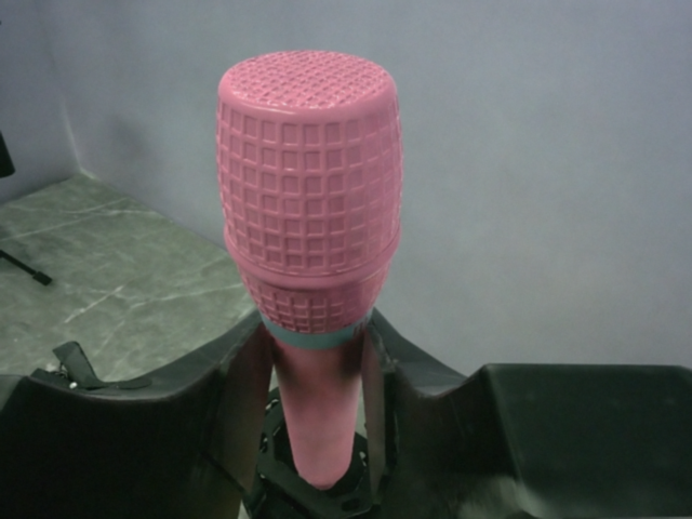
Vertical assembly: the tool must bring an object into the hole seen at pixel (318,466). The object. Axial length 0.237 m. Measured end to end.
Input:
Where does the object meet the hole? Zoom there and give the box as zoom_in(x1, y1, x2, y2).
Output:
zoom_in(260, 389, 390, 519)
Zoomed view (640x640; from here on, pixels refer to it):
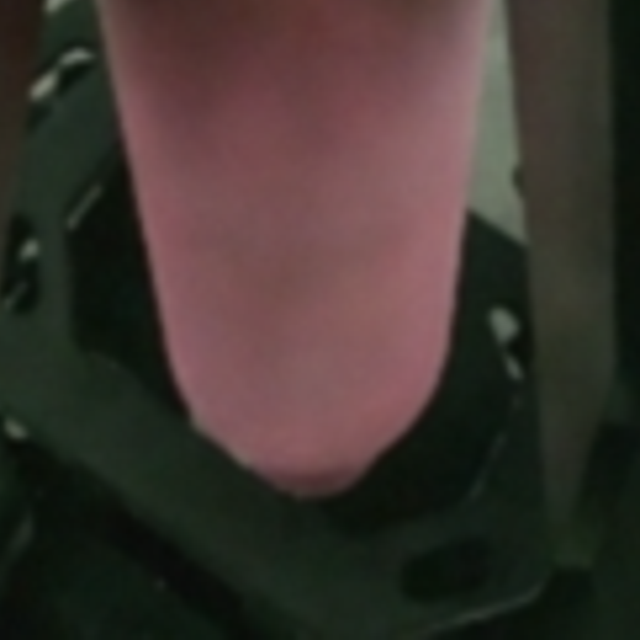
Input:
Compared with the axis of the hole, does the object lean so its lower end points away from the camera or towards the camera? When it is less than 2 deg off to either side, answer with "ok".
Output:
Away
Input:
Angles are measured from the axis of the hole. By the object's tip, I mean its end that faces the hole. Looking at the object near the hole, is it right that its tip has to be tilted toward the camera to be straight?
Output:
Yes
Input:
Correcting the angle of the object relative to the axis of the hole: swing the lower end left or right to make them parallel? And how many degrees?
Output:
Left, 7 deg
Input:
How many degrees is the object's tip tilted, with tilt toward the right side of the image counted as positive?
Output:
7°
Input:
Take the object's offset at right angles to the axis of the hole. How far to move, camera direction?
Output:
12.1 mm away from the camera.
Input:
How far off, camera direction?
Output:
12.1 mm too close to the camera.
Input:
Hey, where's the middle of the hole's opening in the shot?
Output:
(286, 380)
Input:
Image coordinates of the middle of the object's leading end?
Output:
(313, 426)
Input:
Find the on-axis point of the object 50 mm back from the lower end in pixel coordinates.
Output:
(307, 270)
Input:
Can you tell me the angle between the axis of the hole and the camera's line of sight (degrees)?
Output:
19 deg
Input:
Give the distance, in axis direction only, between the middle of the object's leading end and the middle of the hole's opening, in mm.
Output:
23.5 mm
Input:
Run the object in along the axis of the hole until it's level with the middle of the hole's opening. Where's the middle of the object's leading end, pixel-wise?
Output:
(292, 486)
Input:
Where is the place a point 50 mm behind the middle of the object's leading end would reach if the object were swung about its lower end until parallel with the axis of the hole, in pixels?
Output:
(369, 267)
